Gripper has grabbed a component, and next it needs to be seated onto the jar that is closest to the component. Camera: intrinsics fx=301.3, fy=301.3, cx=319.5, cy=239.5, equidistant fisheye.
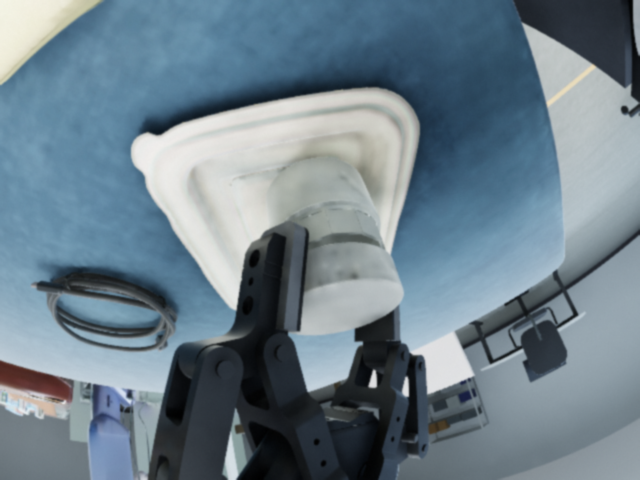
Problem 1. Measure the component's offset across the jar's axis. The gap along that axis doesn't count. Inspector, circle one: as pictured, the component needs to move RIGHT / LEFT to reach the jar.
Right

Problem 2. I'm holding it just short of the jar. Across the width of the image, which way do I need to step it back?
To the right.

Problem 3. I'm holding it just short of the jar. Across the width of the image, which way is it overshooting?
To the left.

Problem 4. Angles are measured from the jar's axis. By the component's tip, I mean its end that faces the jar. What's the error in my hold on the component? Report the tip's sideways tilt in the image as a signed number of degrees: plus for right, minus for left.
1.9°

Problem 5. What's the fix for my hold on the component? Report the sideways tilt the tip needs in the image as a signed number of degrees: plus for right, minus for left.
-1.9°

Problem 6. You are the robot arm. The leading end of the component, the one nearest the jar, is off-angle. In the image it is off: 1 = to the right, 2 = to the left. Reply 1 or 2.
1
